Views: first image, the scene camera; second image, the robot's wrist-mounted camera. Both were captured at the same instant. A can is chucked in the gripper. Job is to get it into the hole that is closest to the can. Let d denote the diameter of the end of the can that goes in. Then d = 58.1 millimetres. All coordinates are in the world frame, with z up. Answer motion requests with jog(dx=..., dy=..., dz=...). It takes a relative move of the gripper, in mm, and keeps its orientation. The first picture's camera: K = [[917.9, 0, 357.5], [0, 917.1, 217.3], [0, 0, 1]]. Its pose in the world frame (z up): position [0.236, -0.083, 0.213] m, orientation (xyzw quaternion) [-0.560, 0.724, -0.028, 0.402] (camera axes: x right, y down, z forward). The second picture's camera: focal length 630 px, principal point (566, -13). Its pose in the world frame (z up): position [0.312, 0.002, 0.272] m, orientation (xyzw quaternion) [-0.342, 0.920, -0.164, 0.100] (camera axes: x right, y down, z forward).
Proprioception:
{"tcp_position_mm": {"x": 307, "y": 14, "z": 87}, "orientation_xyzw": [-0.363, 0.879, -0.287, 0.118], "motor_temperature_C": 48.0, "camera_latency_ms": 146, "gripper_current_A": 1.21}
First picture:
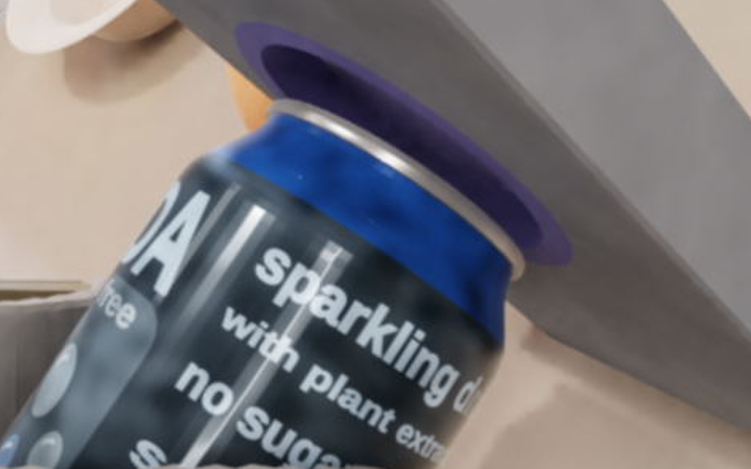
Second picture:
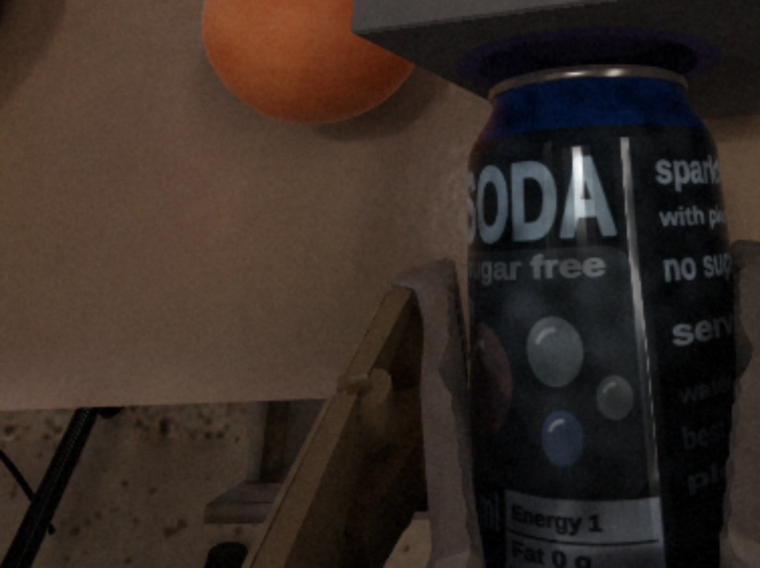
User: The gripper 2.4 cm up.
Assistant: jog(dx=0, dy=0, dz=24)
